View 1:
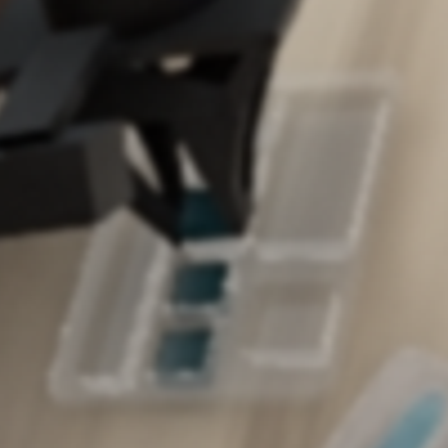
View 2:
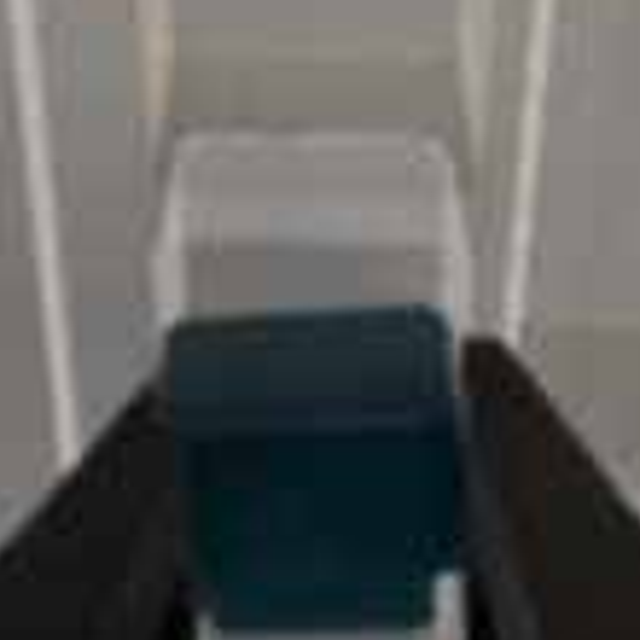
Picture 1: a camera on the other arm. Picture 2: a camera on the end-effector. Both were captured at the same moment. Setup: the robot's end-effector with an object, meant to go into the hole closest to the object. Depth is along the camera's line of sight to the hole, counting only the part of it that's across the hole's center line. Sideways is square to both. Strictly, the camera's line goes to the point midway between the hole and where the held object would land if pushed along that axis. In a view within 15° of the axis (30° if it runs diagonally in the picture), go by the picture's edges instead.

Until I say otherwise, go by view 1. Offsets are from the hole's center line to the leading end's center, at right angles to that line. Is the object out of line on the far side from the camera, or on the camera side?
On the camera side, 2.0 mm.
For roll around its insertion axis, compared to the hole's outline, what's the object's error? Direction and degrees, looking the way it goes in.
Counterclockwise 7°
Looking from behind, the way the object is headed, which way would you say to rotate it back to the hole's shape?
Clockwise.
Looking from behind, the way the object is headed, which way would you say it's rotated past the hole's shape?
Counterclockwise.
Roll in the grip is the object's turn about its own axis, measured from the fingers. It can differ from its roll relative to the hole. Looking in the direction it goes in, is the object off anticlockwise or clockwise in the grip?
anticlockwise
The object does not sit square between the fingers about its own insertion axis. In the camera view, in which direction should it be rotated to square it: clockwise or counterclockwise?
Clockwise
